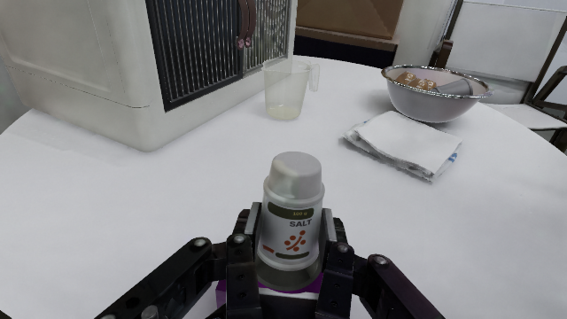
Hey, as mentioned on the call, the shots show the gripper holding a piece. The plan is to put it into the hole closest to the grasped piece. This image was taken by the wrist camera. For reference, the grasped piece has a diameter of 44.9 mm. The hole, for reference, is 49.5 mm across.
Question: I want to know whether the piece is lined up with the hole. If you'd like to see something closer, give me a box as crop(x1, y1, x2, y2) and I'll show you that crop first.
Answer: crop(200, 80, 390, 270)
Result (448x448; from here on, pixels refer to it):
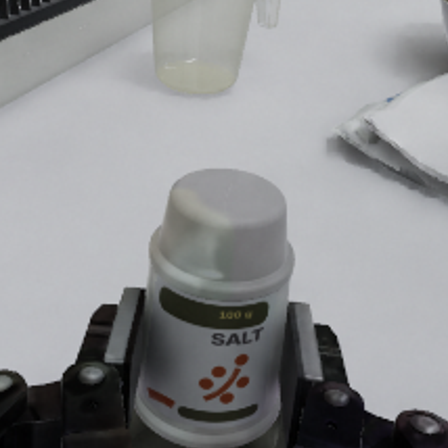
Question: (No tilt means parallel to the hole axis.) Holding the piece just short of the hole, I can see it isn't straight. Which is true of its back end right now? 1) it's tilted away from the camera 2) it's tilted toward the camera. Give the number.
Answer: 1
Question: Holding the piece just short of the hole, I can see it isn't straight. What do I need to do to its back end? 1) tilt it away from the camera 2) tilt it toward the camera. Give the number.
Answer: 2
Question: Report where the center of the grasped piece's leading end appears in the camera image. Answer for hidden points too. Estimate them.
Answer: (205, 391)
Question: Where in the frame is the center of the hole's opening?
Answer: (199, 411)
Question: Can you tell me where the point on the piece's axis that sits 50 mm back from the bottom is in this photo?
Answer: (222, 248)
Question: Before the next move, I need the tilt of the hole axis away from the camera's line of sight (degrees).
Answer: 37.9°
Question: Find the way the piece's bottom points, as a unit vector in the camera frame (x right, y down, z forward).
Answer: [-0.08, 0.89, 0.45]
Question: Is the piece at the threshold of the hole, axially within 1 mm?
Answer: no
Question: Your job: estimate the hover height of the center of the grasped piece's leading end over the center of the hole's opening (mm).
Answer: 9 mm
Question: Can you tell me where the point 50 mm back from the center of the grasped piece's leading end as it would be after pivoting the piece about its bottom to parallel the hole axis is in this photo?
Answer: (222, 262)
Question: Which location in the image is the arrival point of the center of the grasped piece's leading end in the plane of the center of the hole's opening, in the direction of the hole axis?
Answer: (202, 411)
